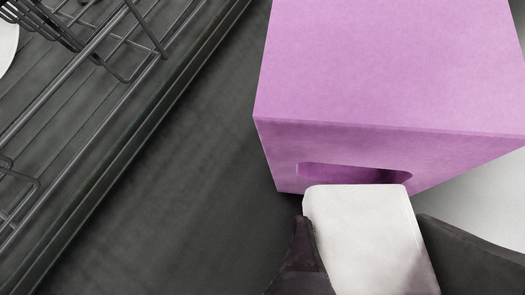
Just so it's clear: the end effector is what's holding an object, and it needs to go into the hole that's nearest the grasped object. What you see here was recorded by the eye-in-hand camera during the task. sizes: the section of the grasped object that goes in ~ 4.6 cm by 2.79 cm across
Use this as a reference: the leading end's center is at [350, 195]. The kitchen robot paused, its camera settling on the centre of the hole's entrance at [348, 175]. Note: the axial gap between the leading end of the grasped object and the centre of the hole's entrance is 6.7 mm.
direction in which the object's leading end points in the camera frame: [0.00, -0.84, 0.55]
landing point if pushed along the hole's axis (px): [350, 182]
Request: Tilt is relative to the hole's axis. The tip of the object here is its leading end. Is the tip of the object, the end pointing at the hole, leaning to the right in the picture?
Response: No
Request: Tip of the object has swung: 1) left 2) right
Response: 1
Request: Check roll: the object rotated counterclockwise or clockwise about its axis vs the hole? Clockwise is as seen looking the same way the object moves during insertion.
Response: clockwise
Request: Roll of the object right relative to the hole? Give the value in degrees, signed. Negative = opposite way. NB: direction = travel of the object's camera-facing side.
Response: 5
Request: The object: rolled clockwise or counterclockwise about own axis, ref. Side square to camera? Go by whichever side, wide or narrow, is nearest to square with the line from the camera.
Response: clockwise
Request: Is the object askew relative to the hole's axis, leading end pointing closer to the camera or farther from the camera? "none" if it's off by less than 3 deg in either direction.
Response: farther
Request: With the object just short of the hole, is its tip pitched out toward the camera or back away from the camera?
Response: Back away from the camera
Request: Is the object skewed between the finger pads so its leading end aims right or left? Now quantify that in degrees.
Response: 0 deg
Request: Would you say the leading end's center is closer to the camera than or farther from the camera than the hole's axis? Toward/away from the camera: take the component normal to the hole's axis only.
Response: farther
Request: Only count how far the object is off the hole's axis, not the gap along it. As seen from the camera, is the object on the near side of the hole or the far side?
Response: far
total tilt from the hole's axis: 15 deg
